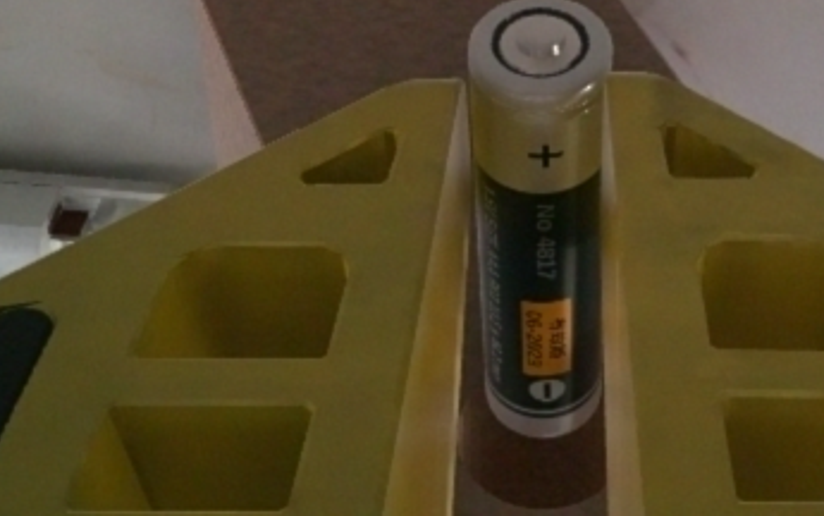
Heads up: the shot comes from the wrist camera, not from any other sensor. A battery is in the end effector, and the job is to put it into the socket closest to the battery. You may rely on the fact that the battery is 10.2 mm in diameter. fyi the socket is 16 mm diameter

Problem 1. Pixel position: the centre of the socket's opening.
[542, 433]
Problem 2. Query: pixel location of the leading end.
[543, 390]
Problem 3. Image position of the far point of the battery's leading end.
[545, 341]
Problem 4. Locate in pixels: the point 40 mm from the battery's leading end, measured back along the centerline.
[540, 76]
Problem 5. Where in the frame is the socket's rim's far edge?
[545, 362]
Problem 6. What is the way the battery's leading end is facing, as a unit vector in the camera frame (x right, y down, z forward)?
[-0.01, 0.75, 0.66]
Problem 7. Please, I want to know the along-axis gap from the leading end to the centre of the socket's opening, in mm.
8.9 mm
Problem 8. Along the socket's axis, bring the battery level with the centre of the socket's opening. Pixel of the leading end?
[541, 451]
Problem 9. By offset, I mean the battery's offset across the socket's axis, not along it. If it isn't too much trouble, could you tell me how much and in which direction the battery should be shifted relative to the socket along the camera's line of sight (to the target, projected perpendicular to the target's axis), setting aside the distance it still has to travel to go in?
2.0 mm away from the camera
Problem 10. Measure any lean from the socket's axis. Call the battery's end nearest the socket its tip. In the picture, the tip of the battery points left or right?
right
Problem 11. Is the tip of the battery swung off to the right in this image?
Yes.
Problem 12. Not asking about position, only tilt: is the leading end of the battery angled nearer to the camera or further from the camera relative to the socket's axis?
Further
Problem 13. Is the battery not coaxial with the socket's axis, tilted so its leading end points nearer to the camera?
No
